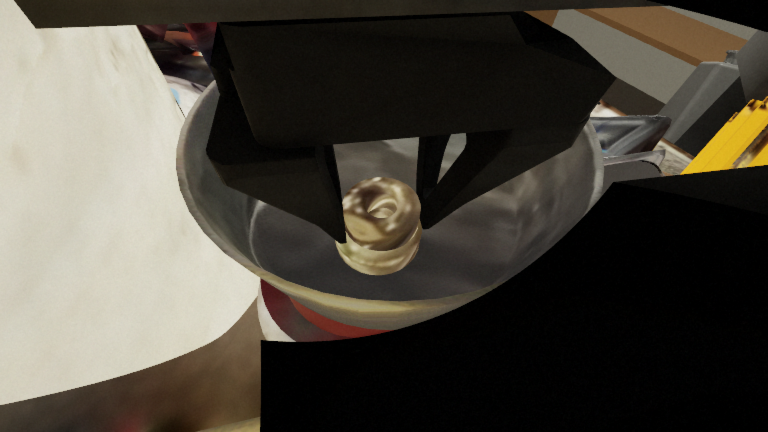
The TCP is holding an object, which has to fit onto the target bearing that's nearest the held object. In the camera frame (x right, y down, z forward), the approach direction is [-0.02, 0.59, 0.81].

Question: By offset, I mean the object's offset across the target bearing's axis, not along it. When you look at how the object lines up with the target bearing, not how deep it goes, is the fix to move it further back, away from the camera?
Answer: No

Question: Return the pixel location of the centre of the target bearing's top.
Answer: (377, 225)

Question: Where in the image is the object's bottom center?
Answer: (381, 219)

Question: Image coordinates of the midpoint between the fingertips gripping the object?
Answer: (383, 223)

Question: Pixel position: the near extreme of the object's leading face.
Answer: (381, 251)

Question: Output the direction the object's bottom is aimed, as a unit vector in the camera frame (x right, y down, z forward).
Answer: [-0.02, 0.62, 0.78]

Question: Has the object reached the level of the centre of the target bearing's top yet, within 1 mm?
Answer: yes

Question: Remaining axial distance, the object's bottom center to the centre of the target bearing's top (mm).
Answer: 0.9 mm

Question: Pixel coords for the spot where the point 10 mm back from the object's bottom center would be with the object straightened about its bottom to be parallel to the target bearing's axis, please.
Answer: (381, 205)

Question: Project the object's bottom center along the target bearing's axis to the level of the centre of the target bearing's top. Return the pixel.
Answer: (381, 220)
